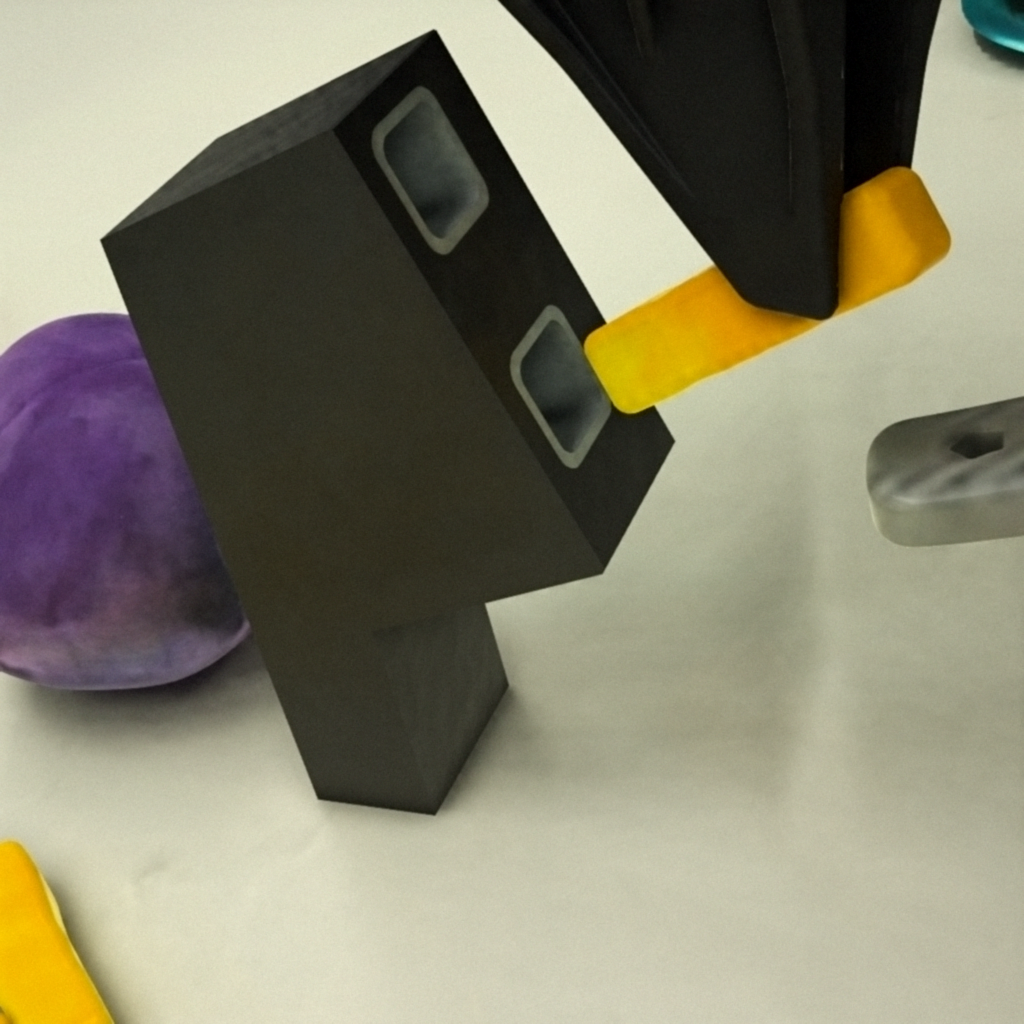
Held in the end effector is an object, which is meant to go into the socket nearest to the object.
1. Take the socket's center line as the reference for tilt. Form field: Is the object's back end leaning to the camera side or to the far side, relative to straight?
The back end leans 11° to the camera side.

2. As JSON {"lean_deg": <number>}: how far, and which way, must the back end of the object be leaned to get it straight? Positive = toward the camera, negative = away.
{"lean_deg": -11}

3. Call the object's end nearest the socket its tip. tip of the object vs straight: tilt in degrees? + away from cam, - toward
+11°

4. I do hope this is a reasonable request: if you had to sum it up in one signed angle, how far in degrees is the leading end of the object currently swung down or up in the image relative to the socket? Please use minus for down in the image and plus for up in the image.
-7°

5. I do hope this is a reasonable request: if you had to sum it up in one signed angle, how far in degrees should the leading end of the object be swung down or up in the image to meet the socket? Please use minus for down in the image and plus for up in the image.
+7°

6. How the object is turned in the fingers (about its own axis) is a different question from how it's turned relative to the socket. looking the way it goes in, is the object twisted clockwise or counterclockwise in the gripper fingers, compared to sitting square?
counterclockwise

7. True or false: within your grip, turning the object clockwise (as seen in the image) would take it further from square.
False

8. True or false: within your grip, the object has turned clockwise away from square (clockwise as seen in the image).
False

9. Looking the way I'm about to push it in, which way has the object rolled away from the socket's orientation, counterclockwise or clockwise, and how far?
Clockwise, 15°.

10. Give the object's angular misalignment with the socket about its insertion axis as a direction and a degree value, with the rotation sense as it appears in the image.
clockwise 15 deg
